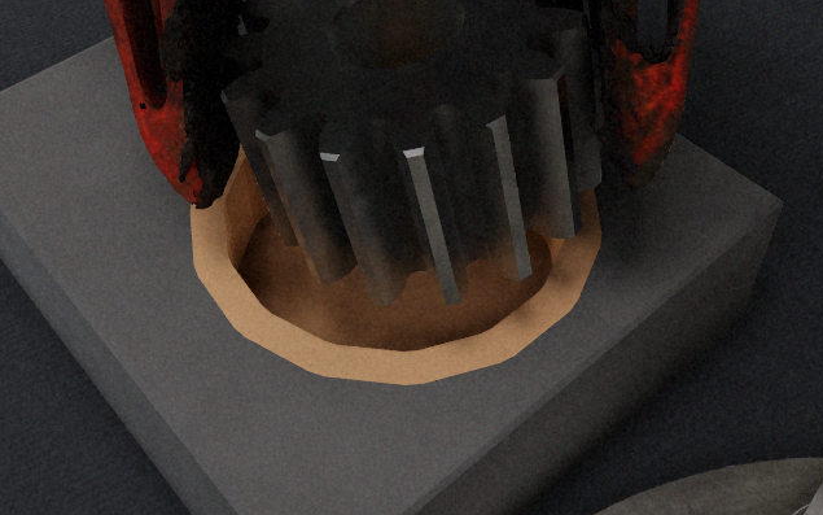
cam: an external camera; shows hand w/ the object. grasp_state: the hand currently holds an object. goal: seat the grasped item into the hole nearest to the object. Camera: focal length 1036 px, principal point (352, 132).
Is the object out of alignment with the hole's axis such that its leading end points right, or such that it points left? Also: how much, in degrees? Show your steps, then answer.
Leading end at (433, 174)
20 mm back along its center line: (404, 57)
If it were straight, that would be at (434, 56)
The difference has a component of 30.7 px left
At about 8.64 px/mm, that's 30.7 / 8.64 = 3.6 mm
Its upper end leans asin(3.6 / 20) = 10° that way, so its leading end points right
=> right, 10 degrees

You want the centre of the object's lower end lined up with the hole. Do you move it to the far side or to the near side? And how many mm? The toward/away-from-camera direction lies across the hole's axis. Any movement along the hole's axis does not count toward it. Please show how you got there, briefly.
Leading end at (433, 174), hole at (393, 205)
Gap along the axis ≈ 10.1 mm
Pushed straight in, it lands at (432, 225)
Its miss has a component of 19.7 px to the near side
Scale that way ≈ 5.54 px/mm
Offset = 19.7 / 5.54 = 3.6 mm
=> far side, 3.6 mm
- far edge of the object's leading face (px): (430, 67)
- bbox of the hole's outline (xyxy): [223, 91, 564, 350]
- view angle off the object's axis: 44 degrees
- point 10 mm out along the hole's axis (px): (391, 155)
